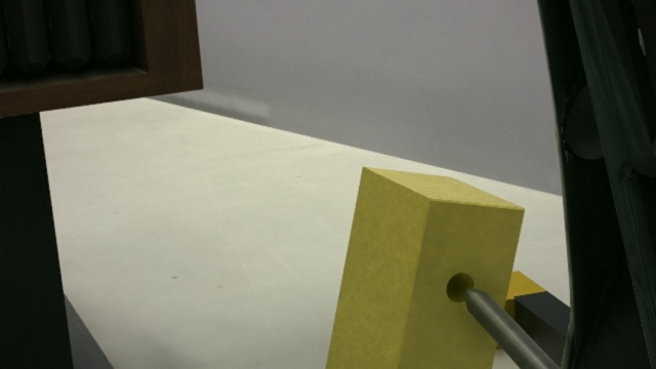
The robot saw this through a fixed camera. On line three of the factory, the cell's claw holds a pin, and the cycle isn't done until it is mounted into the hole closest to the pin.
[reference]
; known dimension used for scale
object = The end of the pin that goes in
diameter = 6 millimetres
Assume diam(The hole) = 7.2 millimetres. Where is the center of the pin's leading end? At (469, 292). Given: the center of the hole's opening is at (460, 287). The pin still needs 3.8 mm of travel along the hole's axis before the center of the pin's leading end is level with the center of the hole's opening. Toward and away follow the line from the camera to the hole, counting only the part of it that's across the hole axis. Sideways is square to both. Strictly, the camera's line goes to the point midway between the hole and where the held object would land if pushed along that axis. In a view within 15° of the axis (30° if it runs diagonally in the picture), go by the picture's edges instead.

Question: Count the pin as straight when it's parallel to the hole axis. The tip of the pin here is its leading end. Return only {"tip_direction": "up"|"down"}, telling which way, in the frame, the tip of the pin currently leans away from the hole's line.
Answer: {"tip_direction": "up"}
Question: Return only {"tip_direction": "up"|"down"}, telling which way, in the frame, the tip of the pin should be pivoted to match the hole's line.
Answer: {"tip_direction": "down"}
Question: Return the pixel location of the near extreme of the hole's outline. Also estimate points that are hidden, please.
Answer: (448, 280)
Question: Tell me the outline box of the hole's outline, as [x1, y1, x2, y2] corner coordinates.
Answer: [446, 272, 474, 302]
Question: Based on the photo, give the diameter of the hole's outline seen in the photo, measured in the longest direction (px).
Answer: 31 px
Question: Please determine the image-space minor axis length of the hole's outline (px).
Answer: 26 px
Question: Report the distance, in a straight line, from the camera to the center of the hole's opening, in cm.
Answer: 27.0 cm
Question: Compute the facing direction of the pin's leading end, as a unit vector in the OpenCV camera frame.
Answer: [-0.33, -0.39, 0.86]
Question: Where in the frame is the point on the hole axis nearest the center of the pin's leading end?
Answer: (468, 292)
